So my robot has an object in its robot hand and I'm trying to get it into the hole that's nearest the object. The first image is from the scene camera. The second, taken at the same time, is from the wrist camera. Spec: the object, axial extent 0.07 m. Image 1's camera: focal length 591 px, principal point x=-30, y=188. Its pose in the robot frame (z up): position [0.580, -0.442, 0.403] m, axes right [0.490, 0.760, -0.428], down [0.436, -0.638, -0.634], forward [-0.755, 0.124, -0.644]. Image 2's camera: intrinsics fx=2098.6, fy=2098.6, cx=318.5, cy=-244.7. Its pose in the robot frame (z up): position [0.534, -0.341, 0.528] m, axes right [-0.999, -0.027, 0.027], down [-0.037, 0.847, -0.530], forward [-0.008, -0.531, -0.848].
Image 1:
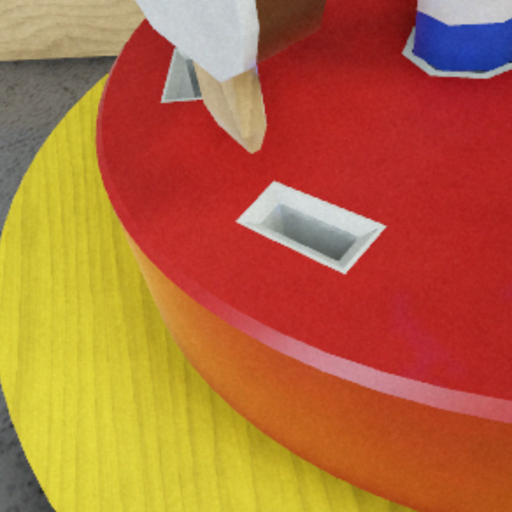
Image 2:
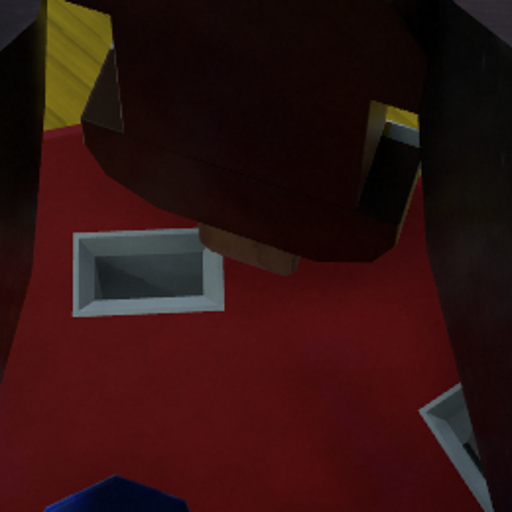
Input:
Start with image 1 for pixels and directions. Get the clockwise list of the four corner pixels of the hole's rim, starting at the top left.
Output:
x=276, y=189, x=371, y=228, x=341, y=263, x=248, y=219

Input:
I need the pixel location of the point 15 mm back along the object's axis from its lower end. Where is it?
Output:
x=218, y=42

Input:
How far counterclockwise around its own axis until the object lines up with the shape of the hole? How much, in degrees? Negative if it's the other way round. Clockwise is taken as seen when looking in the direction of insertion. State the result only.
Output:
21.5

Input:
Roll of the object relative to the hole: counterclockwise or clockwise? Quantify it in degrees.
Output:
21.5° clockwise

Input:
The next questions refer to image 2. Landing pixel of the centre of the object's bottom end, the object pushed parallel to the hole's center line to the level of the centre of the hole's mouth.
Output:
x=251, y=289

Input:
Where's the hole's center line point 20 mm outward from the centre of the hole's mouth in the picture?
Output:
x=138, y=196

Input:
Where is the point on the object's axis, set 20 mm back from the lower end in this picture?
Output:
x=253, y=174

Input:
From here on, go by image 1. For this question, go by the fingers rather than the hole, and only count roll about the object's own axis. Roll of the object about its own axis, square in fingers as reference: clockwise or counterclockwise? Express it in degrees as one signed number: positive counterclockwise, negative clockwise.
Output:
-19.0

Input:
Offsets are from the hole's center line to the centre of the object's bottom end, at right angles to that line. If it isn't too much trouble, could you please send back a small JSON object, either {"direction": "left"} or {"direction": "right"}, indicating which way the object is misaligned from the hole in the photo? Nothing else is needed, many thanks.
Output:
{"direction": "left"}

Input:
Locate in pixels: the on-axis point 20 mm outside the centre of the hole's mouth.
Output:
x=294, y=106

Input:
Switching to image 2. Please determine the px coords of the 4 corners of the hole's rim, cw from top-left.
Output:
x=84, y=243, x=210, y=238, x=212, y=299, x=84, y=305

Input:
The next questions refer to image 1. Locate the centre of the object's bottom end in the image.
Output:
x=238, y=136

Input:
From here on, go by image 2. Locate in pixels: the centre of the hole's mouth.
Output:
x=148, y=271

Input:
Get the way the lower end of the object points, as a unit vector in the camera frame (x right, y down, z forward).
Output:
[-0.04, 0.54, 0.84]

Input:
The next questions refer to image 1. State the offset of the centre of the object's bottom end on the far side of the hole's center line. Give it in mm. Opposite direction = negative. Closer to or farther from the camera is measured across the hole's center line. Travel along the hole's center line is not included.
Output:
7.8

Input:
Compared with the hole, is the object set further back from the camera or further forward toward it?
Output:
Further back

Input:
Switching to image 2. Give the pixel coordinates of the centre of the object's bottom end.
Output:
x=251, y=257

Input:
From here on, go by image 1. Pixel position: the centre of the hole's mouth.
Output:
x=306, y=223

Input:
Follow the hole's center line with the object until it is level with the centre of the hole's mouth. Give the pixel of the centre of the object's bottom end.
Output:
x=248, y=183

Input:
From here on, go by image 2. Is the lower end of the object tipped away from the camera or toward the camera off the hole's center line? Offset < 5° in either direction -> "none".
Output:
none
